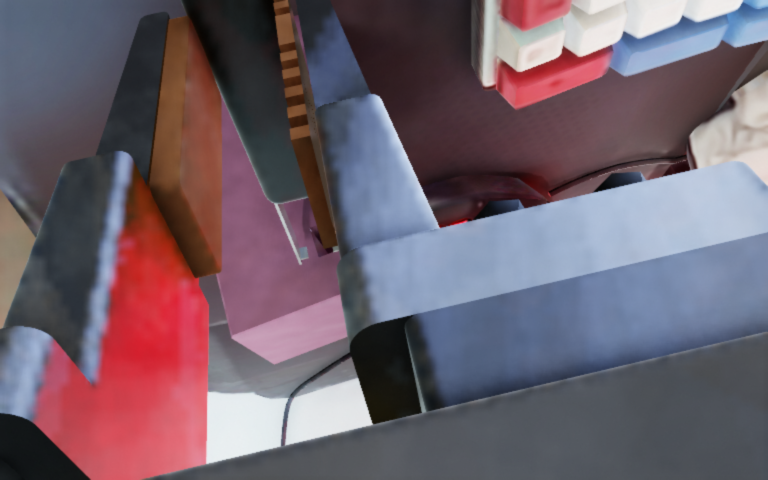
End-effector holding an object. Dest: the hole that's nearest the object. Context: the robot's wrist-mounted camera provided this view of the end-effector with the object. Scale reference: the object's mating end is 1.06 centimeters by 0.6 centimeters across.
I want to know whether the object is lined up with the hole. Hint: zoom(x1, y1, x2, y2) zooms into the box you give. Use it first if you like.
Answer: zoom(230, 190, 390, 350)
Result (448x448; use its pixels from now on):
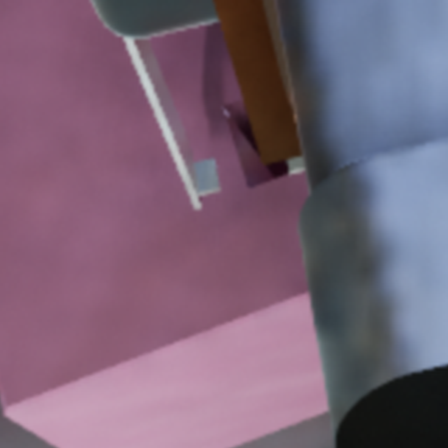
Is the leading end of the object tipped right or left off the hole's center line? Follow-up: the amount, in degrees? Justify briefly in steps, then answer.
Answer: Leading end at (252, 167)
20 mm back along its center line: (206, 37)
If it were straight, that would be at (180, 72)
The difference has a component of 23.2 px right
At about 12.86 px/mm, that's 23.2 / 12.86 = 1.8 mm
Its rear end leans asin(1.8 / 20) = 5° that way, so its leading end points left
Answer: Left, 5 degrees
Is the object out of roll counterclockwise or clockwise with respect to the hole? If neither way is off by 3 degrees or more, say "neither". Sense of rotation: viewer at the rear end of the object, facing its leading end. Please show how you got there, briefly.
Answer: Across its leading end, its midline runs from (191, 182) to (313, 153)
Matched to the hole, that would run from (192, 186) to (312, 148)
So it's rolled about 5° clockwise
Answer: Clockwise
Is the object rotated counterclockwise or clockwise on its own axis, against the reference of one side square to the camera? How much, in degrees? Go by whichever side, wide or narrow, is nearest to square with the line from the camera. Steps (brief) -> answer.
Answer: Across its leading end, its midline runs from (191, 182) to (313, 153)
Square to the camera, that would run from (192, 188) to (311, 146)
So it's rolled about 7° clockwise
Answer: Clockwise, 7 degrees
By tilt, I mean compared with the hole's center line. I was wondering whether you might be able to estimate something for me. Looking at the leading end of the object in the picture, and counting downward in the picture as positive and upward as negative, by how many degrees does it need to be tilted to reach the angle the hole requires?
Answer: -8°
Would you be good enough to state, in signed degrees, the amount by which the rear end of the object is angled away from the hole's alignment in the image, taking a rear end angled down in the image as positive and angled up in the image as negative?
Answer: -8°
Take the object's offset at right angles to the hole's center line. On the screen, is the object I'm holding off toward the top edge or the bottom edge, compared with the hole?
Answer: bottom
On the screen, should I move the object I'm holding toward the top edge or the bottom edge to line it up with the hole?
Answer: top
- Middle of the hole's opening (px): (305, 120)
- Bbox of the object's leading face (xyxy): [185, 123, 320, 212]
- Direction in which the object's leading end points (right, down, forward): [0.09, 0.50, 0.86]
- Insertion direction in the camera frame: [0.18, 0.37, 0.91]
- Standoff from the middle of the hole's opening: 2.2 mm
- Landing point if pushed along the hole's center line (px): (259, 176)
